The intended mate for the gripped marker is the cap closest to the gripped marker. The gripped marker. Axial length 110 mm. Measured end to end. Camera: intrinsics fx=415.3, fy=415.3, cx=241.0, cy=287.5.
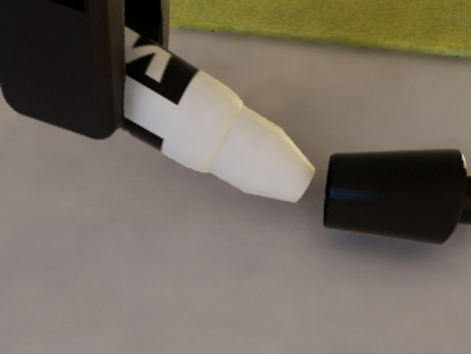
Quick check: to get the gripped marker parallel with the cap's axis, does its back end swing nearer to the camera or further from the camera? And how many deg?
11° further
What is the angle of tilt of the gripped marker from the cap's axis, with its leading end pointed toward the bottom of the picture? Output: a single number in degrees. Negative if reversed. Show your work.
Leading end at (304, 185)
30 mm back along its center line: (175, 109)
If it were straight, that would be at (165, 177)
The difference has a component of 66.6 px toward the top of the picture
At about 5.07 px/mm, that's 66.6 / 5.07 = 13.1 mm
Its back end leans asin(13.1 / 30) = 26° that way, so its leading end points toward the bottom of the picture
Answer: 26
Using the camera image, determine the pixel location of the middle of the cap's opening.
(328, 191)
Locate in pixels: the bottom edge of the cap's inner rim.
(325, 226)
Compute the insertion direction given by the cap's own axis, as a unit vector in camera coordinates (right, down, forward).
[0.99, 0.09, -0.12]
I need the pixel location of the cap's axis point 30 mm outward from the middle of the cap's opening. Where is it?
(188, 183)
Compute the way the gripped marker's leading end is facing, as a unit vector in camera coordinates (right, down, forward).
[0.87, 0.46, 0.16]
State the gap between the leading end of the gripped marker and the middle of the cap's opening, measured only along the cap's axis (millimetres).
5.1
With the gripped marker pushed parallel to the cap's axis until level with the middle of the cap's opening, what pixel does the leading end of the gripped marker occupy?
(329, 186)
